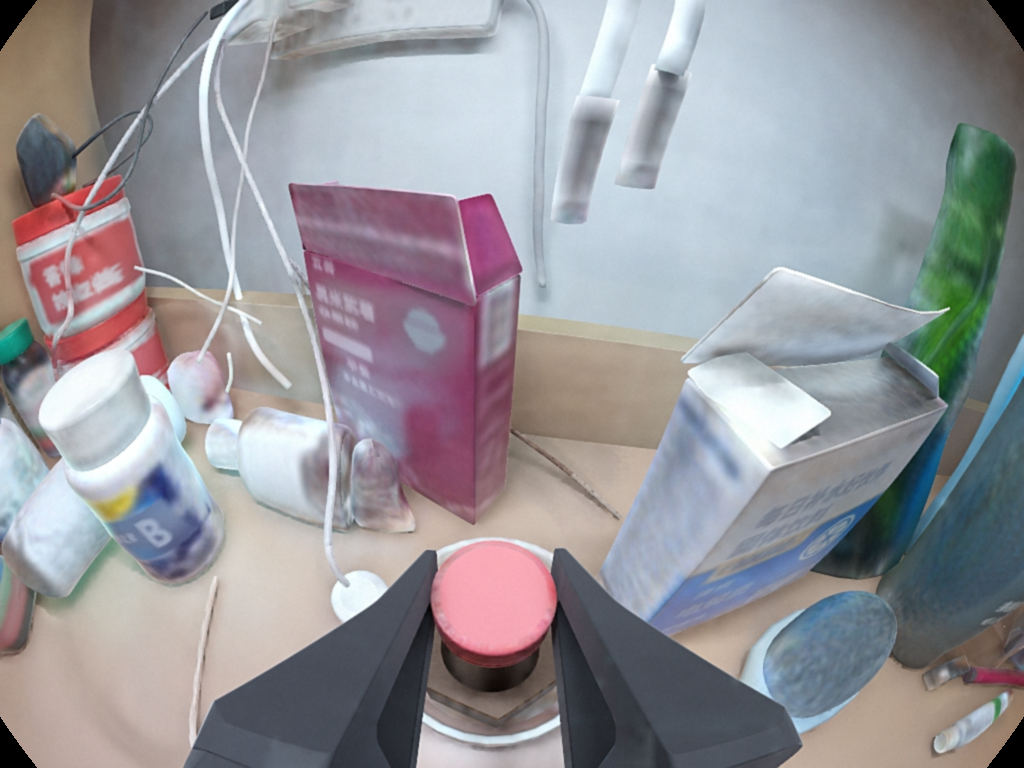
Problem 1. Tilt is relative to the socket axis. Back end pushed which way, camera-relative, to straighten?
Away from the camera.

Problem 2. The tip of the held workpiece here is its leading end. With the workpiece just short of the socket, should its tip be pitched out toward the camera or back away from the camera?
Out toward the camera

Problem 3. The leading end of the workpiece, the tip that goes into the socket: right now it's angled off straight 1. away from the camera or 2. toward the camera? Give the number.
1

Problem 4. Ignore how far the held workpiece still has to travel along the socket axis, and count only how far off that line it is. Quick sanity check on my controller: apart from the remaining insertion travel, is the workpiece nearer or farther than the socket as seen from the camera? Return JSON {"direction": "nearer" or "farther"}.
{"direction": "nearer"}

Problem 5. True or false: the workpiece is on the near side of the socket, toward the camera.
True

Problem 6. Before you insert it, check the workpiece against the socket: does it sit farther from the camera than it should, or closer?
Closer
